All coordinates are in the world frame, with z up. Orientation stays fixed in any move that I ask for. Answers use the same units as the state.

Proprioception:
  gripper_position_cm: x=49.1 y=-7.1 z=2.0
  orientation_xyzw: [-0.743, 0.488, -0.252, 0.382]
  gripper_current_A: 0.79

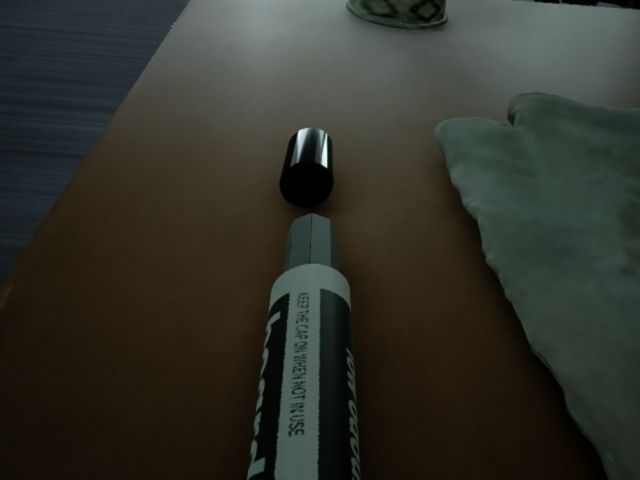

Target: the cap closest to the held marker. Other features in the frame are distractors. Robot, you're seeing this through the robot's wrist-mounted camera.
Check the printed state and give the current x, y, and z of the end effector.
x=49.1 y=-7.1 z=2.0
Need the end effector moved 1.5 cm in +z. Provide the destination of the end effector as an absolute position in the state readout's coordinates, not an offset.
x=49.1 y=-7.1 z=3.5
